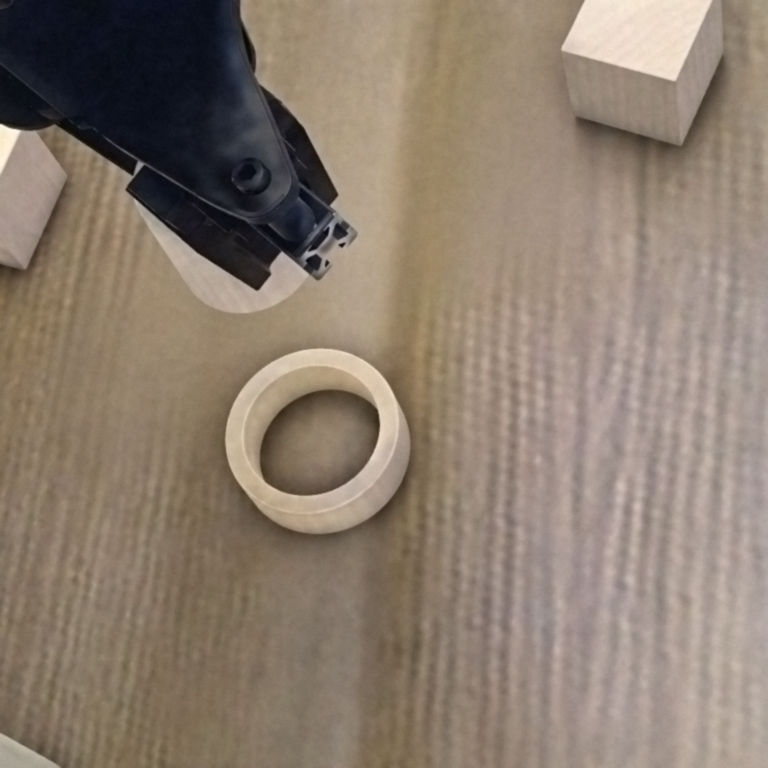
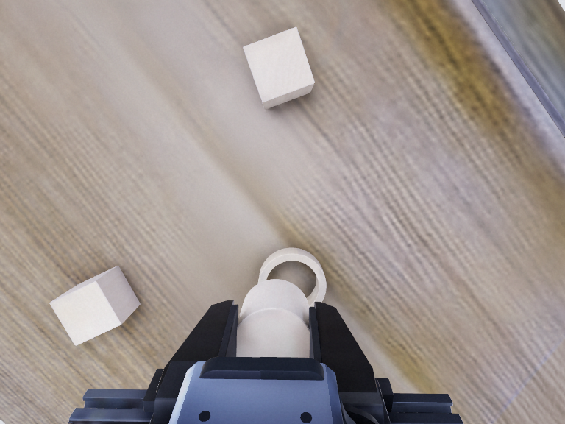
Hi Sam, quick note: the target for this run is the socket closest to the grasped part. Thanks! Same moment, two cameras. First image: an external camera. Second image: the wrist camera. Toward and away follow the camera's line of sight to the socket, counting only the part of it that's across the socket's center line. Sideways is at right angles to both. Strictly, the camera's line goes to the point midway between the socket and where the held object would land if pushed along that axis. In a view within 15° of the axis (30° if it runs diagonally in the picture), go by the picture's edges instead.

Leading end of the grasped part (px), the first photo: (250, 250)
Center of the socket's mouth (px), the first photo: (310, 428)
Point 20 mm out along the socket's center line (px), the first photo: (289, 395)
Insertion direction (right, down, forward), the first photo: [0.20, 0.40, 0.90]
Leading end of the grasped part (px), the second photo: (275, 311)
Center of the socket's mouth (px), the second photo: (292, 287)
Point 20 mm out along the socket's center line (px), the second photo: (293, 299)
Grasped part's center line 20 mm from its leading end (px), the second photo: (274, 332)
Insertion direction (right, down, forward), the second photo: [-0.01, -0.15, 0.99]
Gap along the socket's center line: 60.9 mm
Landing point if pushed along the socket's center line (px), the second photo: (276, 268)
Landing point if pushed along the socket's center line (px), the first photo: (319, 370)

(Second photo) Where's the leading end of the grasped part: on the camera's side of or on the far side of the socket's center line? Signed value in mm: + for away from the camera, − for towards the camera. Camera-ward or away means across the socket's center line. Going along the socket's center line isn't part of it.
-12.1

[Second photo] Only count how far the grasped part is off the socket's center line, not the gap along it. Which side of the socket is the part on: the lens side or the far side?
the lens side

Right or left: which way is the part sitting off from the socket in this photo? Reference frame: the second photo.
left

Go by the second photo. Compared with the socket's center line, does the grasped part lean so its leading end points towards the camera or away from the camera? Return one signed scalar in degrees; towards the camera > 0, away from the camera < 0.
0

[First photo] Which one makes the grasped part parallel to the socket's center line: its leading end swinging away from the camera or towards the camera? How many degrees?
1 degree away

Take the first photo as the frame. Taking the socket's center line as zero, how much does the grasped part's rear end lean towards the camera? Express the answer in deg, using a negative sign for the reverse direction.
-1

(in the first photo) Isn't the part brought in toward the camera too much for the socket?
No

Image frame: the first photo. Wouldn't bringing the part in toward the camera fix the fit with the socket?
Yes
